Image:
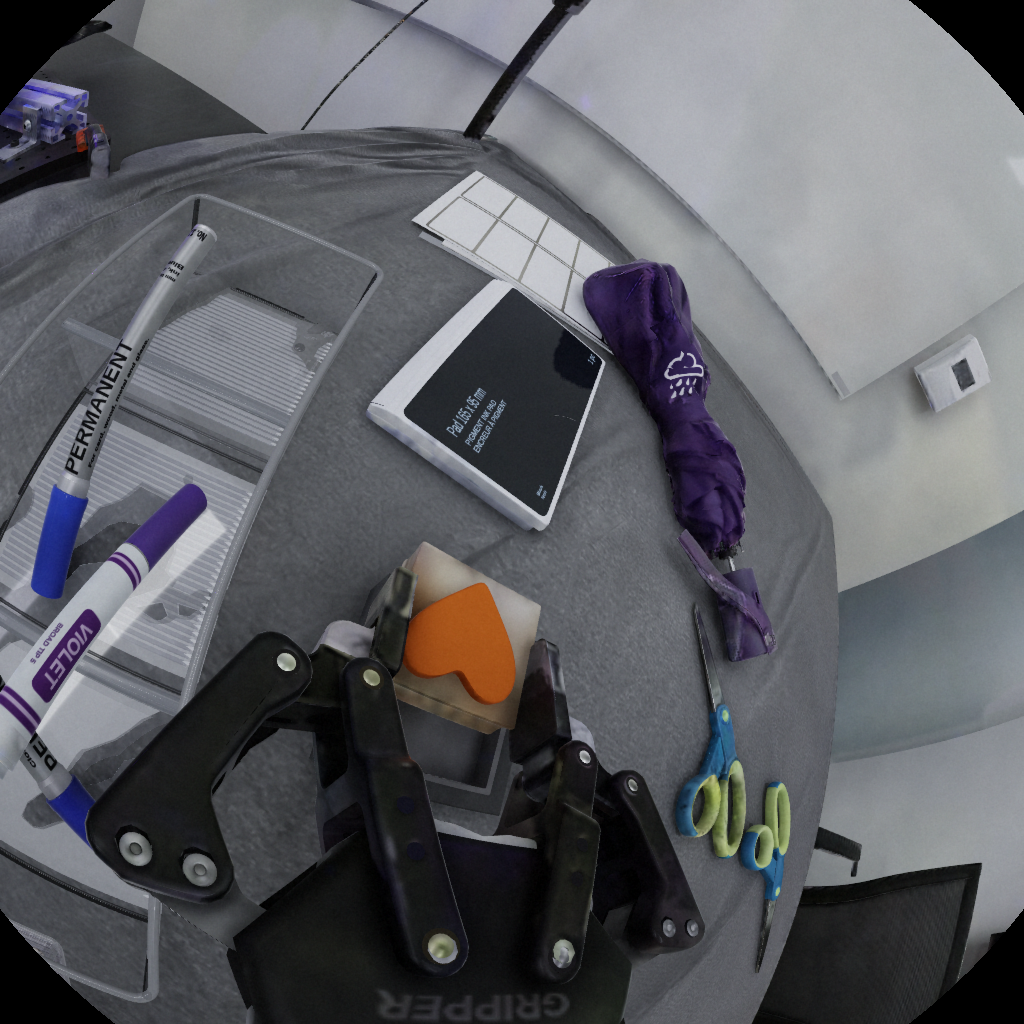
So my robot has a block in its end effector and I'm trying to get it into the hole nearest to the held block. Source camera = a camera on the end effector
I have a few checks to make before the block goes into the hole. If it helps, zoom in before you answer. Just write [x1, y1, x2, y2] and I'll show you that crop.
[70, 400, 600, 930]
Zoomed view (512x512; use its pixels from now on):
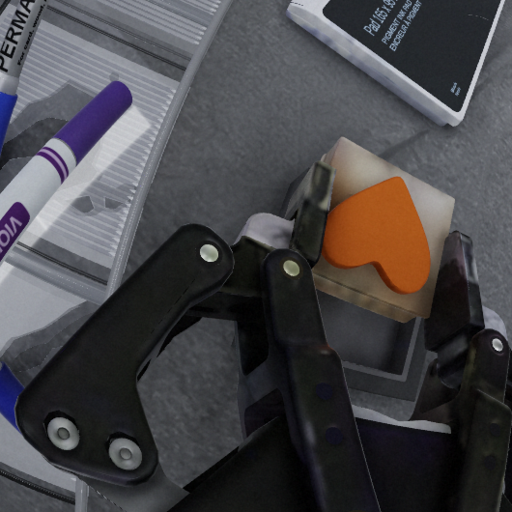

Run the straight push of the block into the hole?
Not yet. Tilt the block's back end 6 degrees toward the bottom of the picture and 3 degrees toward the viewer, pivoting on its leading end. Turn it 3 degrees anticlockwise, as seen from its back end. Shift the block 26.2 mm toward the bottom of the picture and 8.6 mm away from the viewer. Then guide it straight in.

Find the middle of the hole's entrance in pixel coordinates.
(363, 306)

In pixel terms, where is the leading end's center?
(360, 240)

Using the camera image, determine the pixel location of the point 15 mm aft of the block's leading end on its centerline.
(380, 229)

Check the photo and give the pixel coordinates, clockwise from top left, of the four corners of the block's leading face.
(321, 155), (428, 212), (403, 323), (275, 271)

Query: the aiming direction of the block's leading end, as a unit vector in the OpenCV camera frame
[-0.56, 0.47, 0.68]

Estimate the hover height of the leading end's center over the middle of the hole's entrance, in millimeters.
26.1

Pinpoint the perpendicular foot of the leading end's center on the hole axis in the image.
(392, 306)

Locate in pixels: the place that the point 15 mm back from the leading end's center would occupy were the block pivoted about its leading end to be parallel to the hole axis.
(379, 234)

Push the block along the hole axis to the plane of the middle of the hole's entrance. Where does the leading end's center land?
(335, 247)

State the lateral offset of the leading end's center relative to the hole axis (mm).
27.6
